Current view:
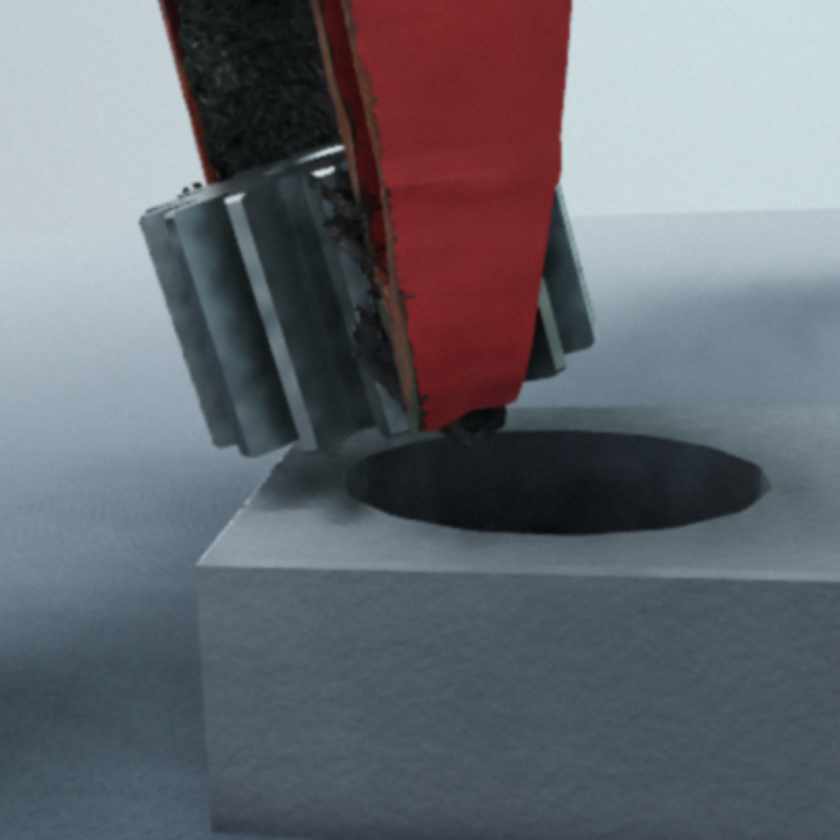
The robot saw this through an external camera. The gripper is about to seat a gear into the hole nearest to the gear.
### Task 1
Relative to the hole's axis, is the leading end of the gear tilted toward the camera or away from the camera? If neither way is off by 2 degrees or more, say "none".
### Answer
Away

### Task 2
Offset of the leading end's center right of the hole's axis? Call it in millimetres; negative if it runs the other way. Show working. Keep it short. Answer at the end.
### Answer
Leading end at [399, 381], hole at [548, 475]
Gap along the axis ≈ 10.4 mm
Pushed straight in, it lands at [402, 475]
Its miss has a component of 146.1 px left
Scale that way ≈ 9.47 px/mm
Offset = 146.1 / 9.47 = 15.4 mm
Answer: -15.4

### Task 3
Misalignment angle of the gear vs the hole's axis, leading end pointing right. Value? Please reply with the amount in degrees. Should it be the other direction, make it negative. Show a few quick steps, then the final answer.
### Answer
Leading end at [399, 381]
20 mm back along its center line: [347, 202]
If it were straight, that would be at [394, 192]
The difference has a component of 47.0 px left
At about 9.67 px/mm, that's 47.0 / 9.67 = 4.9 mm
Its upper end leans asin(4.9 / 20) = 14° that way, so its leading end points right
Answer: 14

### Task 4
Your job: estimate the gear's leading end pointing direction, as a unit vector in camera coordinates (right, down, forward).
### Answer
[0.30, 0.93, 0.22]

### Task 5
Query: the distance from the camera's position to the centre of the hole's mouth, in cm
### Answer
14.7 cm
